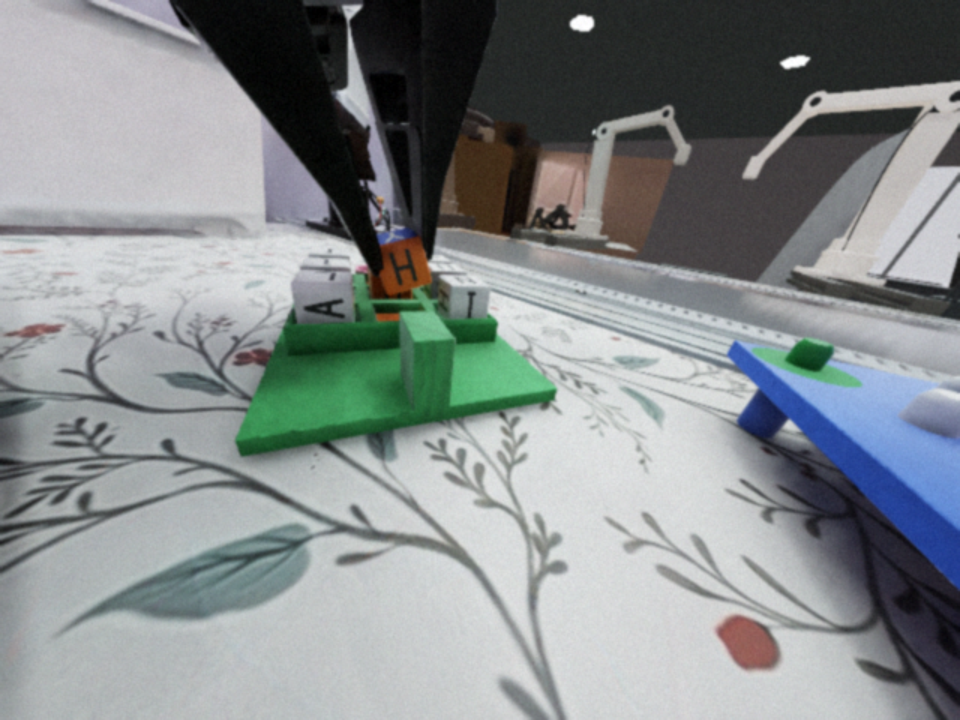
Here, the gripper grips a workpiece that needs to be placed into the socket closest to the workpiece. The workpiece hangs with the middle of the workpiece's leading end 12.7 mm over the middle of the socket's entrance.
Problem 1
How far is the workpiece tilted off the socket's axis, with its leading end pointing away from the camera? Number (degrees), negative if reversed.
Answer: +8
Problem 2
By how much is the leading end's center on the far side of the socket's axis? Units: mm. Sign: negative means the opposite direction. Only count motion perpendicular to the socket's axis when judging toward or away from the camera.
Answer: +3.5
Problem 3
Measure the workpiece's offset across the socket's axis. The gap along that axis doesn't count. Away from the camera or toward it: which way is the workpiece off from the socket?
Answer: away
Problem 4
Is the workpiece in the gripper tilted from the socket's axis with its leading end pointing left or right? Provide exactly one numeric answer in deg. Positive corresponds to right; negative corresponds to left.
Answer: +16
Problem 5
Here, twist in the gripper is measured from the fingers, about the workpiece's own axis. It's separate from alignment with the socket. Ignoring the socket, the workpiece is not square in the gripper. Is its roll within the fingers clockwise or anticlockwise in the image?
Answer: Clockwise
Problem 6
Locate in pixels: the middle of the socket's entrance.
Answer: (400, 311)
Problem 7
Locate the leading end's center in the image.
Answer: (406, 282)
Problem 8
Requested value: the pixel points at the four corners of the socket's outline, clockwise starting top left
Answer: (371, 303), (420, 302), (432, 319), (376, 321)
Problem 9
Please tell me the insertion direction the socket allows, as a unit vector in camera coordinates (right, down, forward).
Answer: [-0.12, 0.88, 0.47]
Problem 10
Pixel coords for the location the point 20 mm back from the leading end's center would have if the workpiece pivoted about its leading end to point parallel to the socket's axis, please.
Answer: (406, 234)
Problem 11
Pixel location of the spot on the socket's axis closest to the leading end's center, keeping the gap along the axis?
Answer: (400, 283)
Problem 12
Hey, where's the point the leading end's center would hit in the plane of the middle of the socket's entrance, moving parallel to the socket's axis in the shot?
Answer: (406, 308)
